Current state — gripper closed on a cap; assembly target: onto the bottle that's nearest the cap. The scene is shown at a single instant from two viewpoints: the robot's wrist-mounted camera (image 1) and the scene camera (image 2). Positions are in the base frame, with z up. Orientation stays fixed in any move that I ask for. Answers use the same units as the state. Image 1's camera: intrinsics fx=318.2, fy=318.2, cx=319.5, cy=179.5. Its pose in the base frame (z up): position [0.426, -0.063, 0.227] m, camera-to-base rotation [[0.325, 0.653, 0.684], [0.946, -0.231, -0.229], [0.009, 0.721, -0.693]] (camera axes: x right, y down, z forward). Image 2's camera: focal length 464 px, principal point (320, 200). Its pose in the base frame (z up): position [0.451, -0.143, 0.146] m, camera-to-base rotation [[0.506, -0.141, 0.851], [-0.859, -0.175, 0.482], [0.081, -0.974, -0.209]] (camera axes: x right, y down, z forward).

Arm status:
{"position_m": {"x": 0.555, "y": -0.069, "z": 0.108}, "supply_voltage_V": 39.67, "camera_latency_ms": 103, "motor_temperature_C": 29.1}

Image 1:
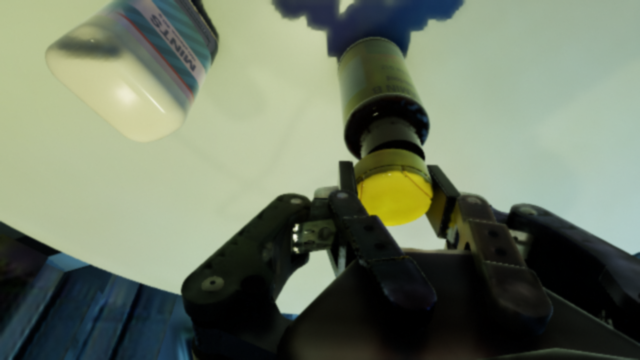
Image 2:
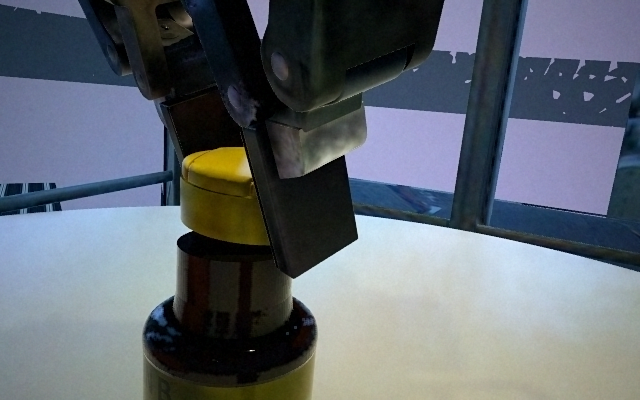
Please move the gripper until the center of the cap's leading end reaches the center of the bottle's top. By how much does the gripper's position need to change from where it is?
{"x": -0.002, "y": 0.004, "z": -0.007}
